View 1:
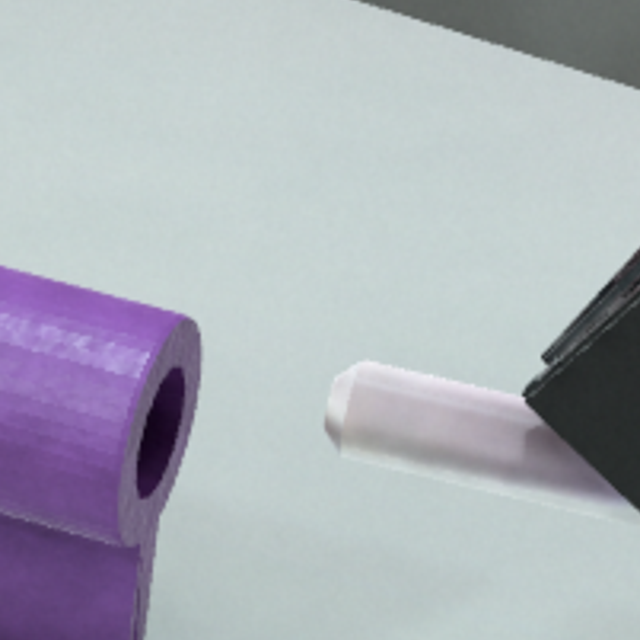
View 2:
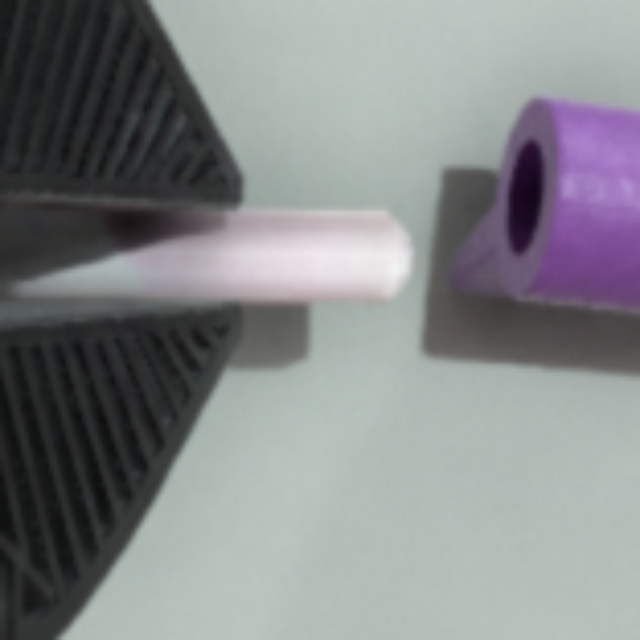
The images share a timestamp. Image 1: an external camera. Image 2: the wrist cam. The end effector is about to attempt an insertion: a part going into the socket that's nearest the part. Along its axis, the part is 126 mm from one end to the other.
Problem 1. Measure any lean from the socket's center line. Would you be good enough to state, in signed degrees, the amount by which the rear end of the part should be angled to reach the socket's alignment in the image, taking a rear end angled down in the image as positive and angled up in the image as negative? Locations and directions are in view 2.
-5.5°
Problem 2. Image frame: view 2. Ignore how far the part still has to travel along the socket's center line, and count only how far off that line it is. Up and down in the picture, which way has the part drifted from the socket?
Down
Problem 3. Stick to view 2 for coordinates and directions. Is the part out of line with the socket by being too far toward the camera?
Yes
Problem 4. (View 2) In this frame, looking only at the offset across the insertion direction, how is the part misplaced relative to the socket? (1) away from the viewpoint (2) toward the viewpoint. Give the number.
2
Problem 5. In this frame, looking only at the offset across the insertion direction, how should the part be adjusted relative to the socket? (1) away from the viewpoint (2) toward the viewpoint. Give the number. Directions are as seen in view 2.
1
